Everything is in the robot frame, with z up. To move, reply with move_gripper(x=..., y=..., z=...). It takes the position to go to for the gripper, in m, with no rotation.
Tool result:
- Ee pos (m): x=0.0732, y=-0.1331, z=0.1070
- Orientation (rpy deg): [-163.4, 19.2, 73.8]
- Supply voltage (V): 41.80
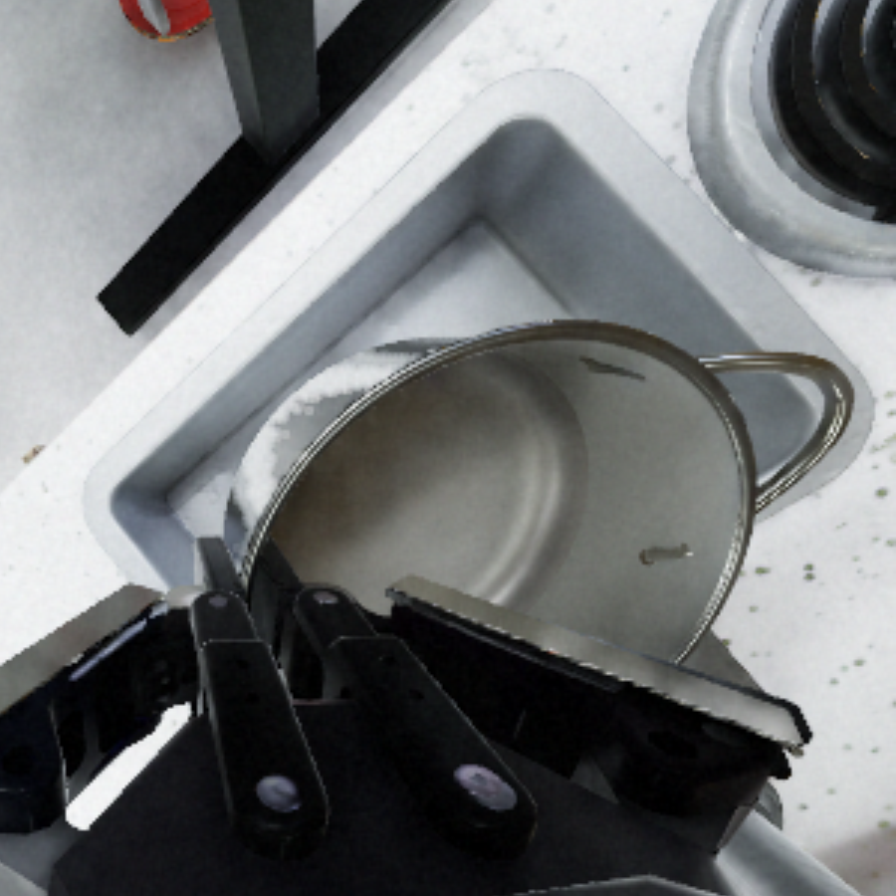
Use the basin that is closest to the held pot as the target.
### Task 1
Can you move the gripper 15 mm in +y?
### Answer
move_gripper(x=0.0732, y=-0.1181, z=0.1070)
